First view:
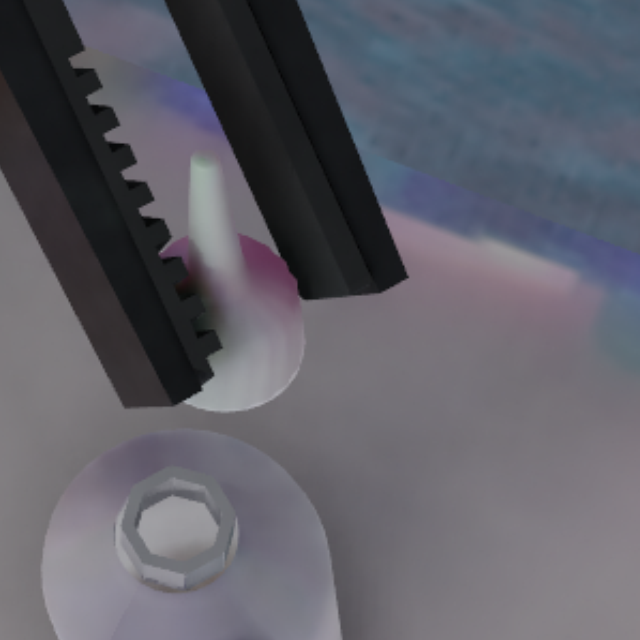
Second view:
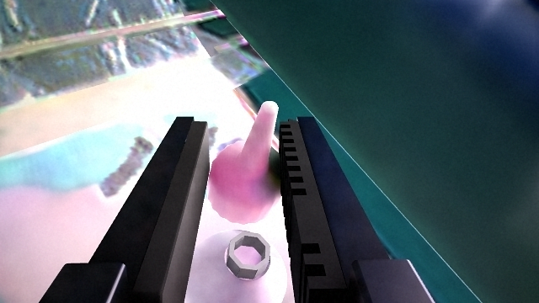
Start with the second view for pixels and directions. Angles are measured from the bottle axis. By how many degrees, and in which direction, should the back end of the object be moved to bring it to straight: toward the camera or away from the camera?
12°, away from the camera
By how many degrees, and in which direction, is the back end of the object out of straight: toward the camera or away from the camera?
12°, toward the camera
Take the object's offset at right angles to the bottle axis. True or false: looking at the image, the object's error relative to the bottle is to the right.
False
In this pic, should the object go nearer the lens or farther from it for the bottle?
Farther
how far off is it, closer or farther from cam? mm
closer, 5.8 mm
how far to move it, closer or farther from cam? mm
farther, 5.8 mm
